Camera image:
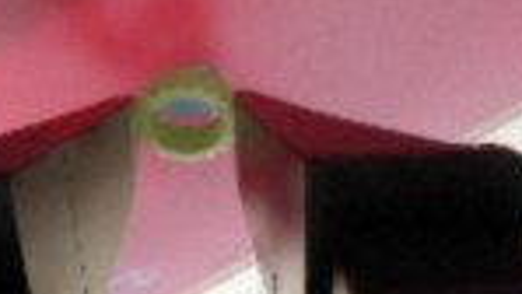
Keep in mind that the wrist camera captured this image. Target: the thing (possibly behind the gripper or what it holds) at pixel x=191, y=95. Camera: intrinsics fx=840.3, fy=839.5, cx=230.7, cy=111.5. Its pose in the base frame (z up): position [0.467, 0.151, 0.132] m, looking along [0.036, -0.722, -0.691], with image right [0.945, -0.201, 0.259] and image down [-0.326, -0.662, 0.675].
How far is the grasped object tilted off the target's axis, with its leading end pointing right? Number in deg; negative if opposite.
13

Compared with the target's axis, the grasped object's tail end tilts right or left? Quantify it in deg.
left, 13°

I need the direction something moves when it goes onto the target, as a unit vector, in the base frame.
[0.00, 0.00, -1.00]

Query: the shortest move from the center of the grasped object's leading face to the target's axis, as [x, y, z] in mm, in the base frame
[1.3, -2.0, 0.0]

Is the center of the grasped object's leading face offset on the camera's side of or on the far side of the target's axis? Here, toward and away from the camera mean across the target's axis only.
camera's side

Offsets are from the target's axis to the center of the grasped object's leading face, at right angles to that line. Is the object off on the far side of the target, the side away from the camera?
No

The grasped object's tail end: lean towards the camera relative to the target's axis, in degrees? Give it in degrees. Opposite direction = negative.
5

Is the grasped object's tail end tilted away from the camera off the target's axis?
no
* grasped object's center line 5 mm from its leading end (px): x=186, y=120
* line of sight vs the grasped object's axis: 41°
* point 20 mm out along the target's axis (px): x=214, y=163
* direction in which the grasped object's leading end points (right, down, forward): [-0.02, -0.67, 0.75]
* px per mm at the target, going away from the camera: 3.4
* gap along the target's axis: 4.0 mm
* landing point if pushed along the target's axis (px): x=183, y=91
